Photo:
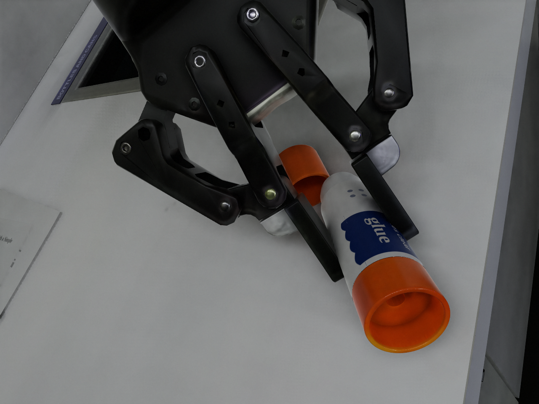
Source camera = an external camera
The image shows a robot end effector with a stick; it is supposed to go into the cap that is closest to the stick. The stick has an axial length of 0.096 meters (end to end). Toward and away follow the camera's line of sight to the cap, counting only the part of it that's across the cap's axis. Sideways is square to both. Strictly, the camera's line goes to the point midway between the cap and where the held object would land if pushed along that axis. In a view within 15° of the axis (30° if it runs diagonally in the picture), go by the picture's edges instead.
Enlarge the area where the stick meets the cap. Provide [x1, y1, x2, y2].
[210, 90, 500, 380]
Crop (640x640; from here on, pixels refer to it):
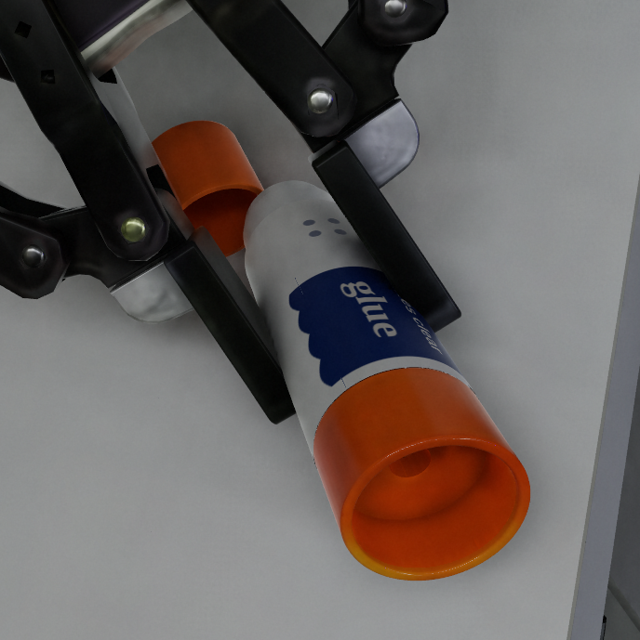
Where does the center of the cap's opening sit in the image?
(218, 225)
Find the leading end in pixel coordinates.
(289, 221)
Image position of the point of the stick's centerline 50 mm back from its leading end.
(347, 336)
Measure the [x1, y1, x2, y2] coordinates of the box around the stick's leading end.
[244, 180, 333, 261]
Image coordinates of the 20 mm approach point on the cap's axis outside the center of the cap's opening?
(247, 288)
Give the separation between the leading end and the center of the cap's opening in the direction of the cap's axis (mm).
6.9 mm
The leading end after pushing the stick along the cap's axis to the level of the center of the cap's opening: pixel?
(278, 201)
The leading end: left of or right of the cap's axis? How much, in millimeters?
Right, 15.3 mm
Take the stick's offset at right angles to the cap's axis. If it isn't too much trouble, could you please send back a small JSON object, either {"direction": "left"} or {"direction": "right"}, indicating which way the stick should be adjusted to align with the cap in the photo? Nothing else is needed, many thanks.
{"direction": "left"}
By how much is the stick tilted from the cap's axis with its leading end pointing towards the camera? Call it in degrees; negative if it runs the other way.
-25
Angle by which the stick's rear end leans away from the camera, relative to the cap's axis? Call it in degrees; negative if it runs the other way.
-25
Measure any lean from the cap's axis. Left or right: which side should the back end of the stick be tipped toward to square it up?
Right
